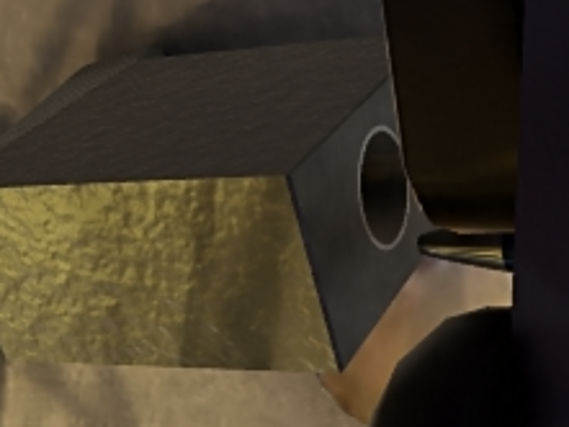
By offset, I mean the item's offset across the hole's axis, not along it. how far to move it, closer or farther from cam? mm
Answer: closer, 2.5 mm
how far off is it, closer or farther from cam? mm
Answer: farther, 2.5 mm
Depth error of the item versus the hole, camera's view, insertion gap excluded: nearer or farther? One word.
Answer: farther
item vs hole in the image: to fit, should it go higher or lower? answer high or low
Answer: high
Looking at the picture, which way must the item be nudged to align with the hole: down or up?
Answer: Up
